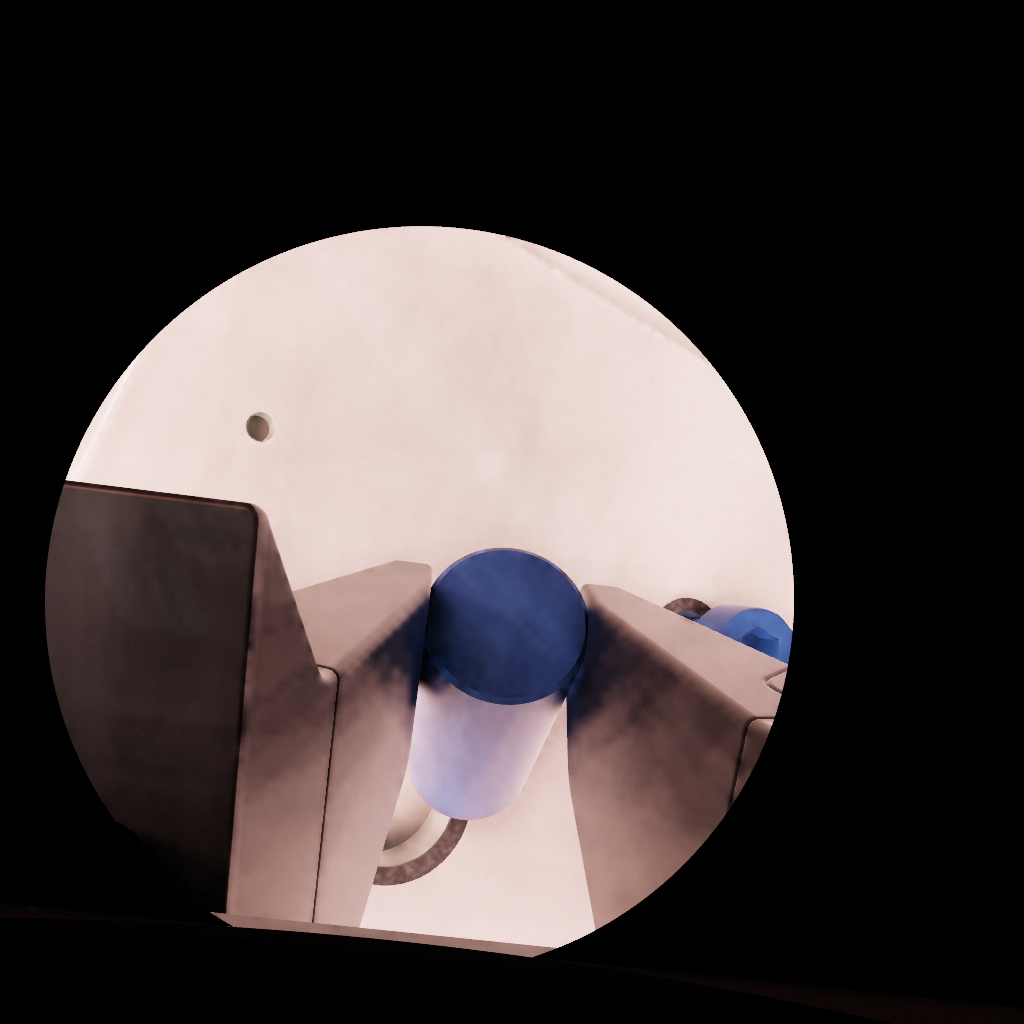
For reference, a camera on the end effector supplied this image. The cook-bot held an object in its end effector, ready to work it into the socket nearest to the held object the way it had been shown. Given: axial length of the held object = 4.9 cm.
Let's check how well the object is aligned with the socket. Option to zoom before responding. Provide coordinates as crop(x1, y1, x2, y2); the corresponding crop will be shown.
crop(280, 424, 880, 1024)
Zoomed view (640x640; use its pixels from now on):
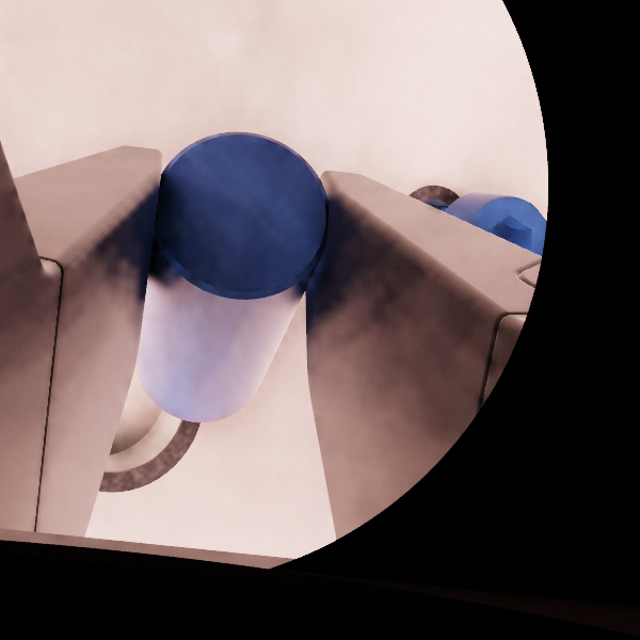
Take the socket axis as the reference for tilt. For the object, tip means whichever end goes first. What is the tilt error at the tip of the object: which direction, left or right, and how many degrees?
Right, 13.6°
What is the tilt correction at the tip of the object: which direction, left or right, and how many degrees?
Left, 13.6°
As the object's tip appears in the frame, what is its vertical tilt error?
Tip tilted down
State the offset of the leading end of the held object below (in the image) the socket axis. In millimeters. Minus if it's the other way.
-6.3
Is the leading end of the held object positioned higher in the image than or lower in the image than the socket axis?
Higher
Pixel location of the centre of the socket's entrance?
(122, 403)
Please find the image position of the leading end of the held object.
(200, 358)
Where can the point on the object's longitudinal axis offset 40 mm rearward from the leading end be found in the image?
(233, 246)
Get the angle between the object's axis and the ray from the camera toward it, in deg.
15.7°
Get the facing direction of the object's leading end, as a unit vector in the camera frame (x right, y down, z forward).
[-0.11, 0.45, 0.89]
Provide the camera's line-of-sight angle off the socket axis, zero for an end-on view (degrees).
21.3°
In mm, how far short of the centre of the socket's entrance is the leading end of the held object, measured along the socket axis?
6.6 mm
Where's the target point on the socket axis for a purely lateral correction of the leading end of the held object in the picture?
(137, 416)
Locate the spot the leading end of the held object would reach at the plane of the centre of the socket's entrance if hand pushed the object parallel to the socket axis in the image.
(182, 348)
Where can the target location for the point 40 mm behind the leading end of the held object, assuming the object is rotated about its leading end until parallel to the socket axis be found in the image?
(348, 438)
